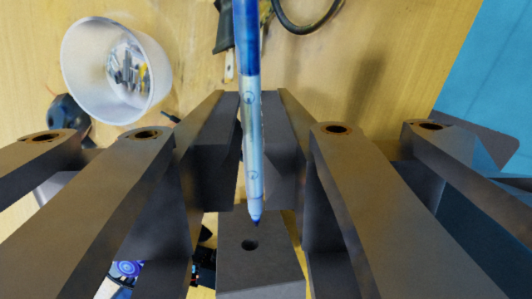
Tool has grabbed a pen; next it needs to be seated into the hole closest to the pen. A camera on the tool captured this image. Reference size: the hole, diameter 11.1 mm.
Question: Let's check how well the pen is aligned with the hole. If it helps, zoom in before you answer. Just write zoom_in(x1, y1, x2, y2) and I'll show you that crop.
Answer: zoom_in(190, 160, 290, 260)
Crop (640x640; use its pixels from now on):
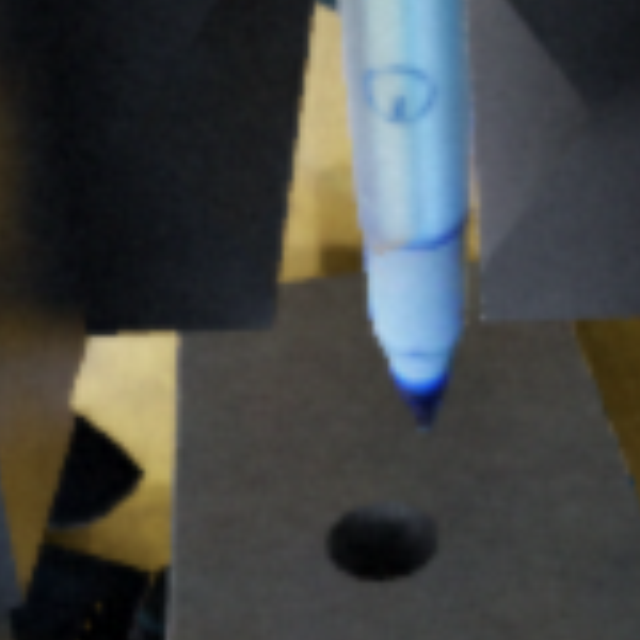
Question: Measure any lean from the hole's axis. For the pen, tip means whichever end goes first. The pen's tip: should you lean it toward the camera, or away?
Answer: toward
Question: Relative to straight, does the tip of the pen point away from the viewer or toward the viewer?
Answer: away
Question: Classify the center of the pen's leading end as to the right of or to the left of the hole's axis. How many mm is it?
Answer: Right, 5 mm
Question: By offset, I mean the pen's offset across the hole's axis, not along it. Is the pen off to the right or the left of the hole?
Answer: It's off to the right.
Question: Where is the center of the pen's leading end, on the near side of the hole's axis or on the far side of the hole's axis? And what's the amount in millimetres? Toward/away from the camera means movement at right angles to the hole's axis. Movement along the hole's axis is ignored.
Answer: Far side, 1 mm
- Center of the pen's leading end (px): (425, 429)
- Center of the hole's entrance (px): (383, 540)
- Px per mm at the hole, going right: 10.2
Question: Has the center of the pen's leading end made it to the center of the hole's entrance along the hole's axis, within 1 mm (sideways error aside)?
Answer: No
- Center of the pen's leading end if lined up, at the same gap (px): (376, 438)
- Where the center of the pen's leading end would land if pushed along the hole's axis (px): (431, 530)
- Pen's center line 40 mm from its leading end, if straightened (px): (406, 49)
